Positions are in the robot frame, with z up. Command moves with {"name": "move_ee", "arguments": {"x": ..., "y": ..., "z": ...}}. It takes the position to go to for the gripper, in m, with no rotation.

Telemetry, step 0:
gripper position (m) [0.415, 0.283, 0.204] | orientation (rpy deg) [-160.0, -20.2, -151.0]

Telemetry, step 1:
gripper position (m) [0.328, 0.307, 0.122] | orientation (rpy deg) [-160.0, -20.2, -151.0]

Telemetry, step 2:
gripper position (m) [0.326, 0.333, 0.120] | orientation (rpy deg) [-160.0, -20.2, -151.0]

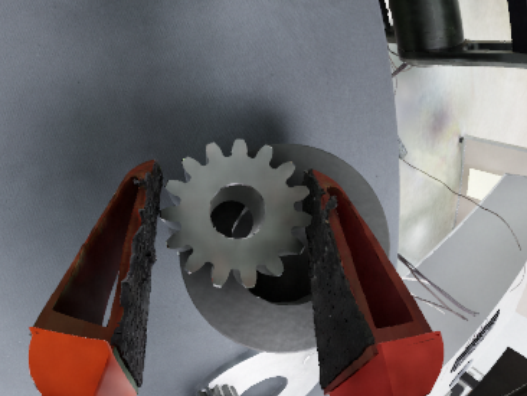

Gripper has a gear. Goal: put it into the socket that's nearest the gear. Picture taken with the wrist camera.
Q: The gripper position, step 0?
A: [0.415, 0.283, 0.204]
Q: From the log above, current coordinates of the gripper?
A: [0.326, 0.333, 0.120]
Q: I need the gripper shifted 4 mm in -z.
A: {"name": "move_ee", "arguments": {"x": 0.326, "y": 0.333, "z": 0.116}}
